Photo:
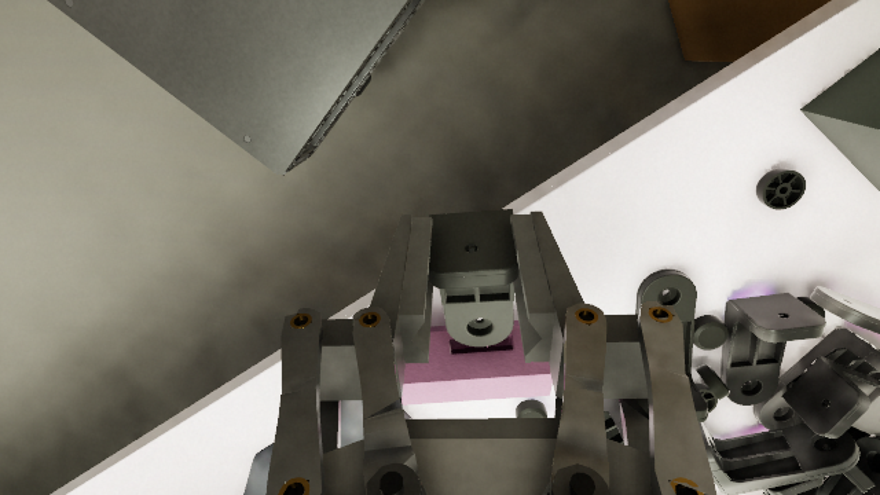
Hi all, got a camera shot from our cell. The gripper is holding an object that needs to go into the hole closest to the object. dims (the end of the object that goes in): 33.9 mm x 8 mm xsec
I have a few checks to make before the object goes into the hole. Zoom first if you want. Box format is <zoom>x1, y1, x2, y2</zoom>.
<zoom>370, 170, 570, 370</zoom>
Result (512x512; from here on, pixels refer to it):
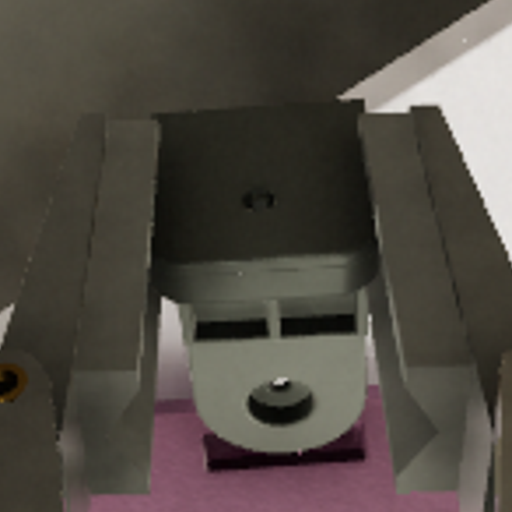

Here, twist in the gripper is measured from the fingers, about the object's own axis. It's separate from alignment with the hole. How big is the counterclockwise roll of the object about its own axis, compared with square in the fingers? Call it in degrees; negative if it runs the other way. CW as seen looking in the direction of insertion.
0

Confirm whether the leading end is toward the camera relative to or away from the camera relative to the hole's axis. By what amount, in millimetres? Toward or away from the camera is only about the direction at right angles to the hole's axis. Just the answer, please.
toward, 0.2 mm

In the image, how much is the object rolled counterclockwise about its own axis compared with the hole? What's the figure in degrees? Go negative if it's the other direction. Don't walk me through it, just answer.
-2

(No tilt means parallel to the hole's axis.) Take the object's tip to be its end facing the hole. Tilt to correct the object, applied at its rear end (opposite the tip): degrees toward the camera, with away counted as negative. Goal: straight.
14°

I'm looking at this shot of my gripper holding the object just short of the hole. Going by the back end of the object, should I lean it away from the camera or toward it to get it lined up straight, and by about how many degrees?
Toward the camera, 14°
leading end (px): [284, 440]
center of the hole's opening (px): [284, 446]
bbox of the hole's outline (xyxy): [201, 421, 369, 472]
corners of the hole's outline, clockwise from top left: [201, 433], [363, 421], [369, 460], [202, 472]
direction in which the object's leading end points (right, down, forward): [0.11, 0.77, 0.63]
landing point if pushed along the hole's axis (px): [285, 447]
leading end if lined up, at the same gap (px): [283, 439]
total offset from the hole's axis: 0.3 mm
